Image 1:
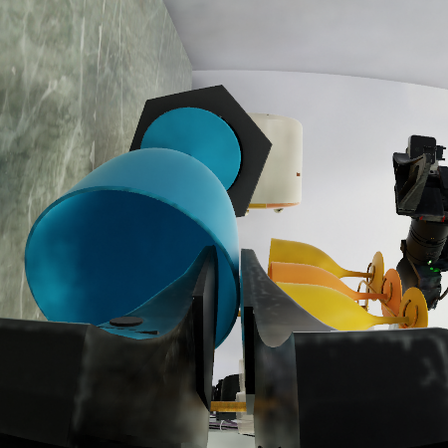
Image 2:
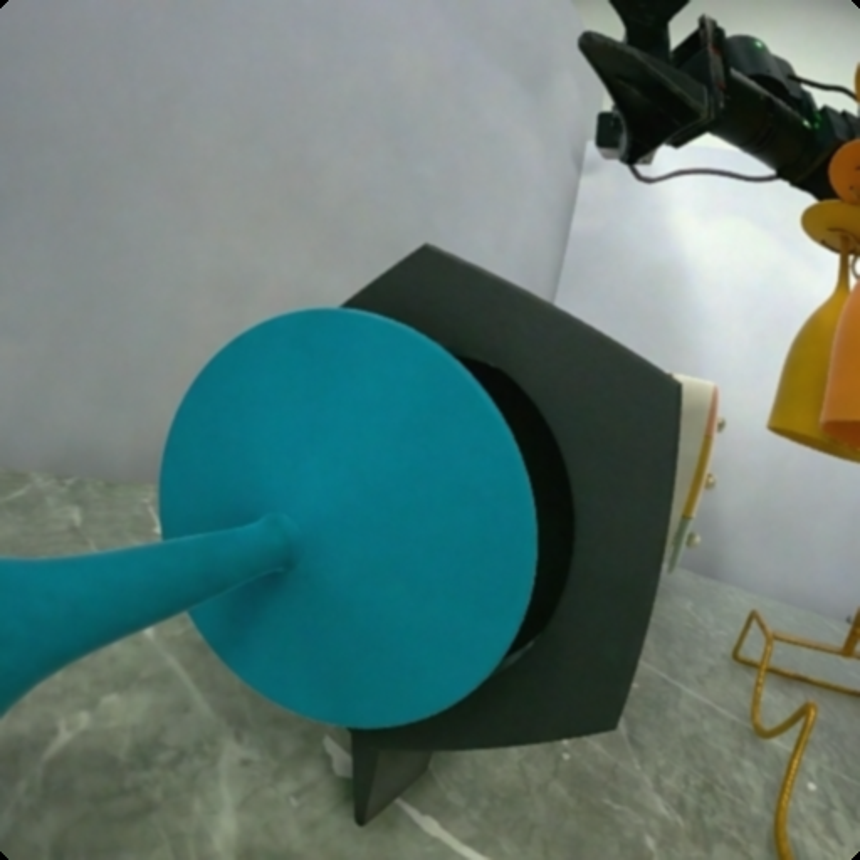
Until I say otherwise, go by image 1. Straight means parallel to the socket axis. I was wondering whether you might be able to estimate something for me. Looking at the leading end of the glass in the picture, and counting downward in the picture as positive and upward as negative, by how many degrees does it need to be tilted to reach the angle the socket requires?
+16°
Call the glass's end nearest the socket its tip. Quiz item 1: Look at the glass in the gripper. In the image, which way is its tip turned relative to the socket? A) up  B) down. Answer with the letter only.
A
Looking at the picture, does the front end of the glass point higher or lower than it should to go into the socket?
higher
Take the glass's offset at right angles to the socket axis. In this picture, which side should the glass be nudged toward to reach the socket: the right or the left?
It should be nudged toward the right.
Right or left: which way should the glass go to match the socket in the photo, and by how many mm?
Right, 1.1 mm
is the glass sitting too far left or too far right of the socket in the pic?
too far left
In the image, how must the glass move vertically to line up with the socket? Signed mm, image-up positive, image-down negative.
-0.7 mm
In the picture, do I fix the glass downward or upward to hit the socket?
Fix it downward in the picture.
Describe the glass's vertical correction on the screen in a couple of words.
Move it down
